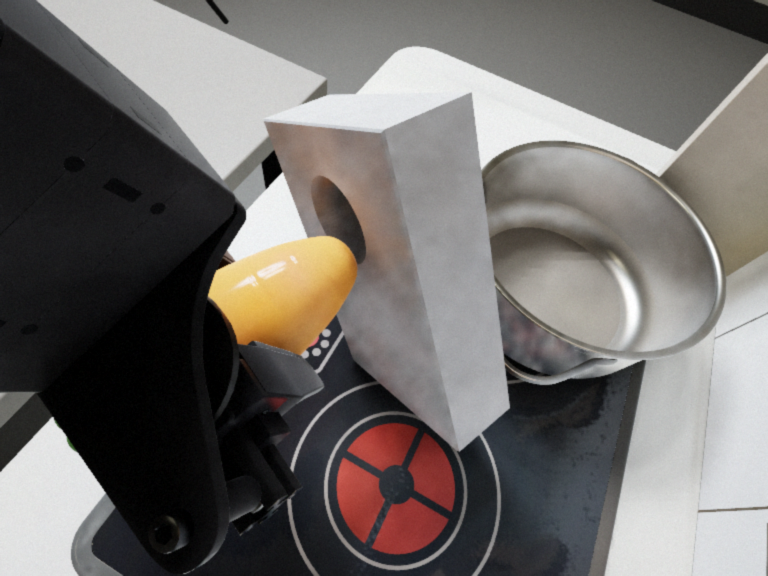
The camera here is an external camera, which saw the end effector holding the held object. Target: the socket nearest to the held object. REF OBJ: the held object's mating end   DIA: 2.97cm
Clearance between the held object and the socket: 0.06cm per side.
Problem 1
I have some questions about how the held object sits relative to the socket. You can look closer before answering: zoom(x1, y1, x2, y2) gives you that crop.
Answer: zoom(170, 100, 510, 440)
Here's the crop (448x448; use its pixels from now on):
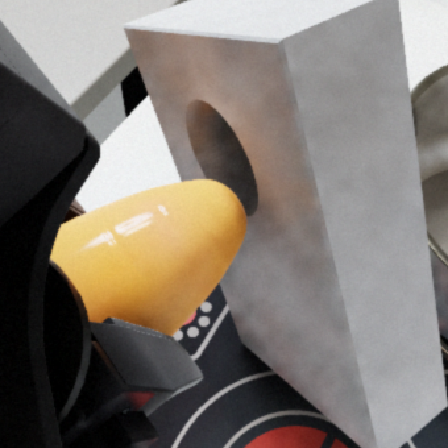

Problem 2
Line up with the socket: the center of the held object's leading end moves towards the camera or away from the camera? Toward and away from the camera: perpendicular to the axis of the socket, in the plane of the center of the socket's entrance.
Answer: away

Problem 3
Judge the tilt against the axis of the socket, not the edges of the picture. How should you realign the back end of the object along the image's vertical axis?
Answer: Tilt it up

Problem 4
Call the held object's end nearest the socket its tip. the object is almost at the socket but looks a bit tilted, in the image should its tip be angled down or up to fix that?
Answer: its tip should be angled down.

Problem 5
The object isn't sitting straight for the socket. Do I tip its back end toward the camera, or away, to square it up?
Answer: Toward

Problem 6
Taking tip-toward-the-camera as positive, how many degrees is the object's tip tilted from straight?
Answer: 10 degrees

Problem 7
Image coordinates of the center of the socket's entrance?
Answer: (220, 160)

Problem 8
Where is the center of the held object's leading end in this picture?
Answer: (237, 199)

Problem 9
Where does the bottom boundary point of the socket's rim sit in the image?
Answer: (250, 216)

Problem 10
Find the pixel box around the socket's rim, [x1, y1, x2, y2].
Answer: [185, 99, 258, 216]

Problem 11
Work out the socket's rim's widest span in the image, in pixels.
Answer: 129 px

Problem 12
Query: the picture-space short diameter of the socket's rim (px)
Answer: 47 px

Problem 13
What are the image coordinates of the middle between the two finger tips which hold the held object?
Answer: (105, 312)

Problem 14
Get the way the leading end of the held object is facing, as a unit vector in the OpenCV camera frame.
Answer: [0.79, -0.58, 0.20]

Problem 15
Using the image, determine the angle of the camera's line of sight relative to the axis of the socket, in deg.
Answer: 68°

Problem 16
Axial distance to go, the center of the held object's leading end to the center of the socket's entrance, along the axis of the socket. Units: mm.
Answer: 3.0 mm

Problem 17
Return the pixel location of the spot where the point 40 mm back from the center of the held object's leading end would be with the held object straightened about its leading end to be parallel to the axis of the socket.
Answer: (80, 284)

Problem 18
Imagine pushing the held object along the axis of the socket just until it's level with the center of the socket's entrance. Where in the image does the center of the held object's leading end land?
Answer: (247, 193)

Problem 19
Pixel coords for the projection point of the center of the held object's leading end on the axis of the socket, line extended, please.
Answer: (210, 165)
